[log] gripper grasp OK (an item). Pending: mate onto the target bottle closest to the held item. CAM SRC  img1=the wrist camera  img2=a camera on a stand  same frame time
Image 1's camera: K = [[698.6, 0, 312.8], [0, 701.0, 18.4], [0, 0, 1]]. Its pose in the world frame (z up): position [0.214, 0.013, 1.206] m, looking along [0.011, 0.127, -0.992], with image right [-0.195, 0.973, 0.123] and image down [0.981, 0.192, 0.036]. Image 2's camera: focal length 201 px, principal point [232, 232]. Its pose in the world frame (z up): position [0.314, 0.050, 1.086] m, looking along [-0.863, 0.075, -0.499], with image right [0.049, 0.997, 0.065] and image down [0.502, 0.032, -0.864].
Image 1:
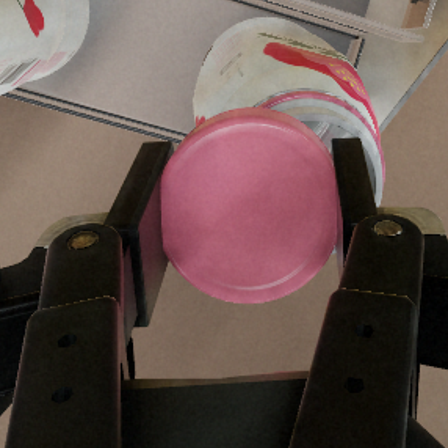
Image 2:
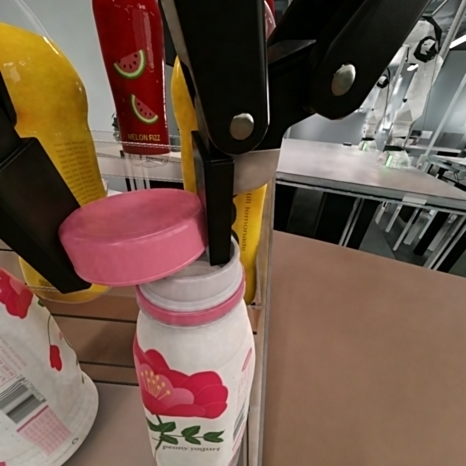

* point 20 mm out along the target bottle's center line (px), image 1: [323, 213]
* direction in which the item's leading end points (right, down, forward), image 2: [0.03, 0.87, 0.50]
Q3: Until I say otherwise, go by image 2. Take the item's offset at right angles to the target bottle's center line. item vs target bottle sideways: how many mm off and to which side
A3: 14 mm, left
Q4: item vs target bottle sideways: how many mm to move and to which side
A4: 14 mm, right
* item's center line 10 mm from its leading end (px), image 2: [140, 214]
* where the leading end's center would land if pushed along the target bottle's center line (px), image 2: [149, 251]
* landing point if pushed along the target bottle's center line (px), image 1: [251, 191]
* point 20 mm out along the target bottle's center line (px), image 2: [189, 192]
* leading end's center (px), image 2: [148, 242]
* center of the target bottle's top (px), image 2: [191, 246]
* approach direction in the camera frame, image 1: [-0.12, -0.04, 0.99]
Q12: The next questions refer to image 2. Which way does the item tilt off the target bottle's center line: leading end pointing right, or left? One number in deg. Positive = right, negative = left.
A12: +5
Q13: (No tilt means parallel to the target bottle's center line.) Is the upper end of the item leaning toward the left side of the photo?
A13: Yes
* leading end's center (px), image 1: [252, 196]
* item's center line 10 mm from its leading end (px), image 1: [249, 208]
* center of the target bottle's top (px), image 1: [311, 186]
